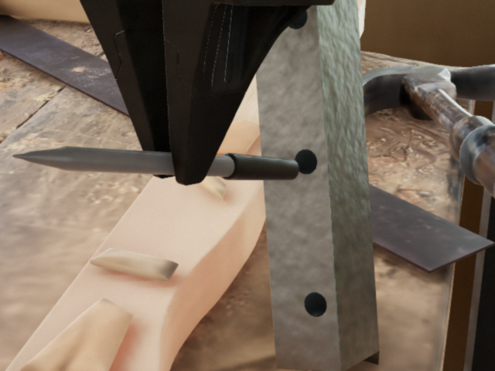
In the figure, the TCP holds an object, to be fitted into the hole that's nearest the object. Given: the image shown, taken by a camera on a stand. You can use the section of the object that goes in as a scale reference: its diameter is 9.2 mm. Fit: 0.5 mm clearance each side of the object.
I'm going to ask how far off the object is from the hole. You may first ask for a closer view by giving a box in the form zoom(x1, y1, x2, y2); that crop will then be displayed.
zoom(250, 90, 370, 210)
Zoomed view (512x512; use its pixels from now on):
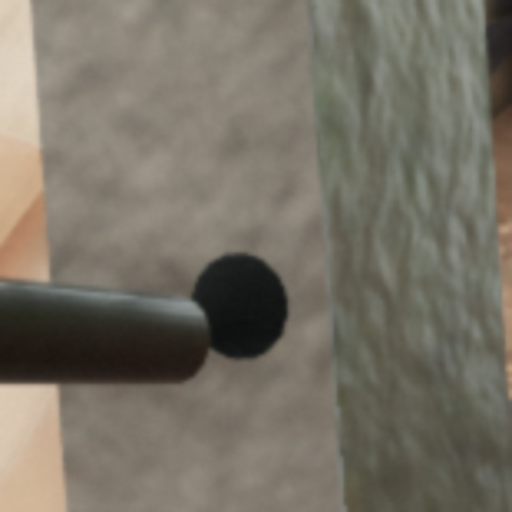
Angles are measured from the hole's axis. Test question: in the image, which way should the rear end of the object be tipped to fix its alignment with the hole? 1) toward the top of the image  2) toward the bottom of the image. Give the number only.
2
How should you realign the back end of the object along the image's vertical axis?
Tilt it down
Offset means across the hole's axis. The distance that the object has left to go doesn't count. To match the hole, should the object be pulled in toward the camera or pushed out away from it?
Pushed out
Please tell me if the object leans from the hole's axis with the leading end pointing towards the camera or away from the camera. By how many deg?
Towards, 5°
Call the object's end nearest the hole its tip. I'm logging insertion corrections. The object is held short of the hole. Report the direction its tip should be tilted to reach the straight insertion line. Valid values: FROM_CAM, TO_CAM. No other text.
FROM_CAM
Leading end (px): (181, 339)
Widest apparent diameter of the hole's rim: 107 px
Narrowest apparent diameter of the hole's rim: 95 px
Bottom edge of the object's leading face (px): (186, 384)
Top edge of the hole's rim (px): (230, 253)
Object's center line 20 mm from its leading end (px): (57, 333)
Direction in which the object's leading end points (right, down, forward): [0.58, 0.02, 0.81]
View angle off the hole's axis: 27°
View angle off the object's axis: 33°
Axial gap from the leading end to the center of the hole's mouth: 20.1 mm
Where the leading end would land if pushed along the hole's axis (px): (278, 322)
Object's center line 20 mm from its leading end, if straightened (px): (76, 358)
